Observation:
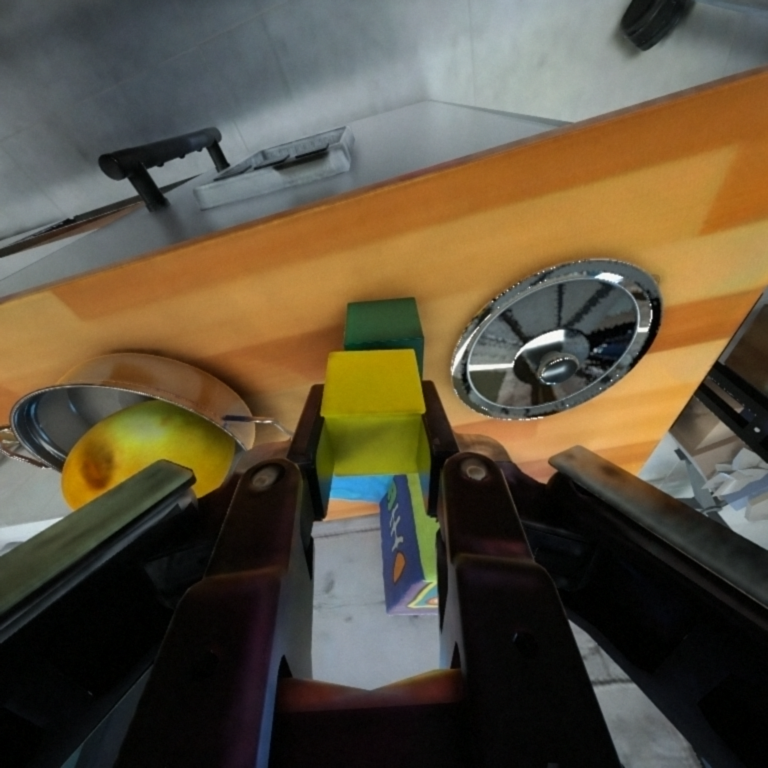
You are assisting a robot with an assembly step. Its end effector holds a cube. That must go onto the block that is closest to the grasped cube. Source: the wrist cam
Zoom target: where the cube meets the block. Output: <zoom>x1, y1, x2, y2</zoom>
<zoom>270, 310, 440, 480</zoom>
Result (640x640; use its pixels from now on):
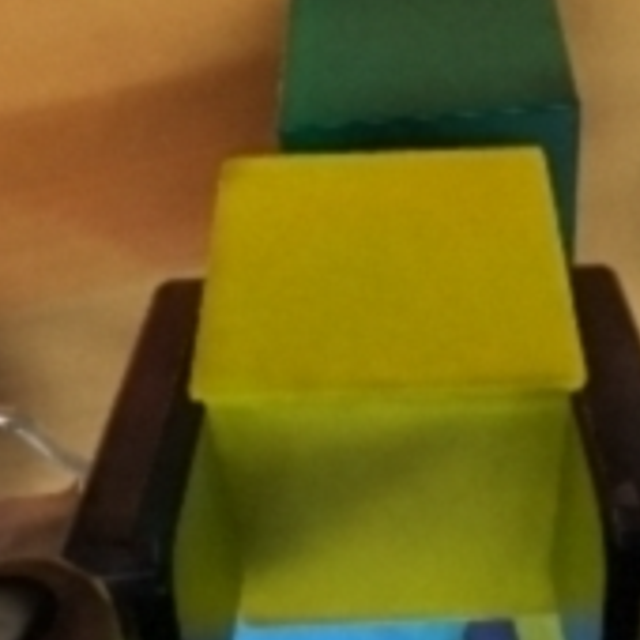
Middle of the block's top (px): (436, 231)
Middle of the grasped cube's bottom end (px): (389, 276)
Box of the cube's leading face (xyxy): [221, 142, 543, 387]
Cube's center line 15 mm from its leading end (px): (392, 392)
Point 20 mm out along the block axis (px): (447, 378)
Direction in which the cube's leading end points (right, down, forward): [-0.04, -0.68, 0.73]
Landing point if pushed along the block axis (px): (388, 227)
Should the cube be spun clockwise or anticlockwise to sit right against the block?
anticlockwise
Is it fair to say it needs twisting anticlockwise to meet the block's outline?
Yes
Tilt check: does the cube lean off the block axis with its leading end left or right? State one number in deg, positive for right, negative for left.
0
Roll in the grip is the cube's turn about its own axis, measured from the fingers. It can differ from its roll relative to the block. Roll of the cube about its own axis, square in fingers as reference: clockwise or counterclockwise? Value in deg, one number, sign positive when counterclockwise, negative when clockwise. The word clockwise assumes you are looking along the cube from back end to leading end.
0
